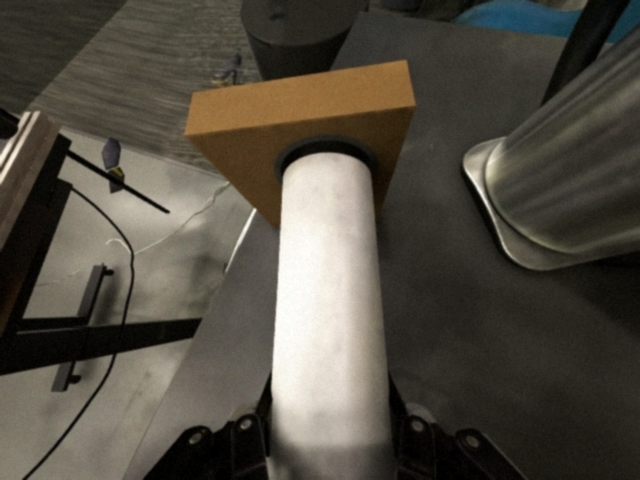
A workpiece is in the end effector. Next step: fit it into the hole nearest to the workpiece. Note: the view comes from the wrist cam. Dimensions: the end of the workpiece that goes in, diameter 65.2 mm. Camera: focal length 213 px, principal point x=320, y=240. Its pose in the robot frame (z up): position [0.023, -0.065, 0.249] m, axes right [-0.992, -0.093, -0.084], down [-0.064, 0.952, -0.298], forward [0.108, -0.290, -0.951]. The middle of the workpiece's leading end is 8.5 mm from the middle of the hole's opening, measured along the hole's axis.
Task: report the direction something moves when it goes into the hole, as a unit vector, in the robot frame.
[0.12, -0.99, 0.00]
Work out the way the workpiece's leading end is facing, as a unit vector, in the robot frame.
[0.10, -1.00, 0.00]
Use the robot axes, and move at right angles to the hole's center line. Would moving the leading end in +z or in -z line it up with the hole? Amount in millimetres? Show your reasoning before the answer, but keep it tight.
Move right ≈ -0.5 mm, along [-0.99, -0.12, -0.03]
Move away from the camera ≈ 2.8 mm, along [0.03, 0.00, -1.00]
z: -0.5 × -0.03 + 2.8 × -1.0 = -2.8 mm
Answer: 2.8 mm -z
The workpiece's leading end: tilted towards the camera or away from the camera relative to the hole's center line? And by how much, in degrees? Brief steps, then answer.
If it were straight, the workpiece would be seen about 57° from end-on
It's seen about 57° from end-on
Its rear end leans 57 - 57 = 0°
Answer: 0 deg
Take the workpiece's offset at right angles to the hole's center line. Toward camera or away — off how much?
2.8 mm toward the camera.
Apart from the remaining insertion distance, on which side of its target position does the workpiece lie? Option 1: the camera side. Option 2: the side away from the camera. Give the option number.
1
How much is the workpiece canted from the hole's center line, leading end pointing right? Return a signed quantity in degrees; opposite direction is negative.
1
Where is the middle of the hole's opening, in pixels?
x=325, y=174
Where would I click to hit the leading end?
x=326, y=181
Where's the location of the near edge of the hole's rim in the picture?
x=324, y=140
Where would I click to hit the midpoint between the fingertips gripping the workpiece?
x=329, y=373
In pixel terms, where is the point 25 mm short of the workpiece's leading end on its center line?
x=327, y=212
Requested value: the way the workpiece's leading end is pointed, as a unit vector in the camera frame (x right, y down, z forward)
[0.00, -0.95, 0.30]
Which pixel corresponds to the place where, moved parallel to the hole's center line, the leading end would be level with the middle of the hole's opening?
x=326, y=172
